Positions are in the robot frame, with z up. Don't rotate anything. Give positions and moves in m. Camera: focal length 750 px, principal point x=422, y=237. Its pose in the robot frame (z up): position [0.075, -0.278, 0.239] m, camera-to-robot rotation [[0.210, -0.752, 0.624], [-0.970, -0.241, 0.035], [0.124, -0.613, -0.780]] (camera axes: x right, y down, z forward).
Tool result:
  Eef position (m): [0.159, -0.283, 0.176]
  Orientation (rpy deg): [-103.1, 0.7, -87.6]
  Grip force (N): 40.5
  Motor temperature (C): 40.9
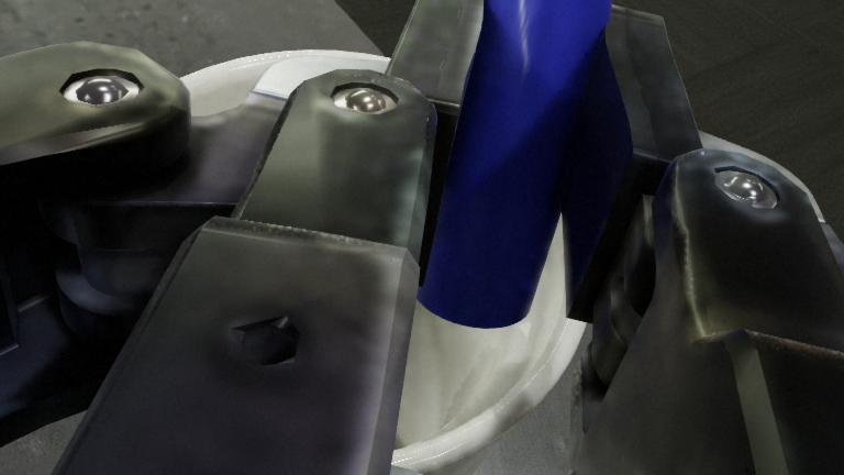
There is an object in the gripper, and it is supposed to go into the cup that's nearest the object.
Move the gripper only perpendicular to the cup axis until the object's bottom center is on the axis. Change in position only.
[0.016, 0.025, 0.000]
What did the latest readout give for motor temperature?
40.9 C
